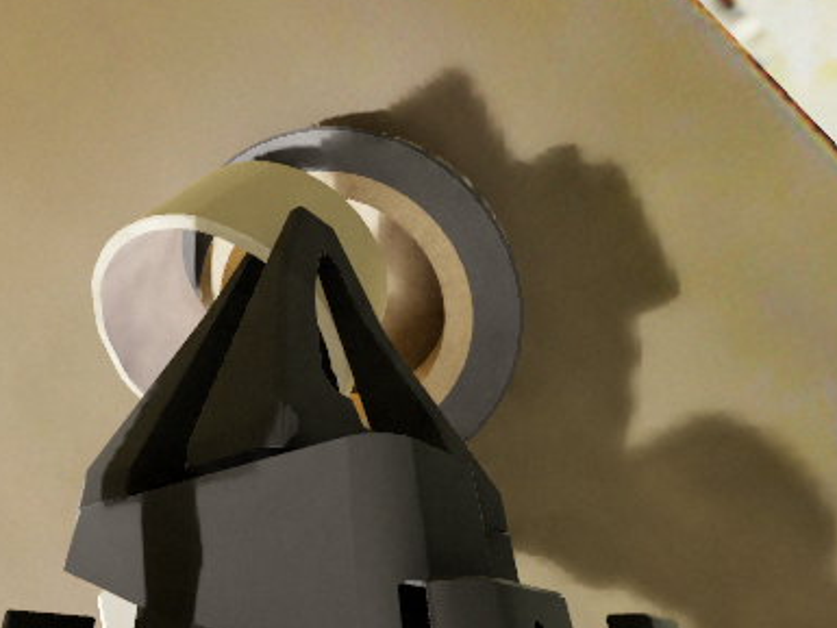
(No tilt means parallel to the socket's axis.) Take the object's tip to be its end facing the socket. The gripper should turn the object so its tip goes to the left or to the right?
So the tip goes to the left.
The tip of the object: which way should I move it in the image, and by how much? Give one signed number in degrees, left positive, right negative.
5°
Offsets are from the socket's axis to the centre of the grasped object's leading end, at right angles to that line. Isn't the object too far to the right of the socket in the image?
No
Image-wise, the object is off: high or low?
High
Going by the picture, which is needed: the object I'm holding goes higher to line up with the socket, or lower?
lower
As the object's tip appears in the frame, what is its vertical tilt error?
Tip tilted up
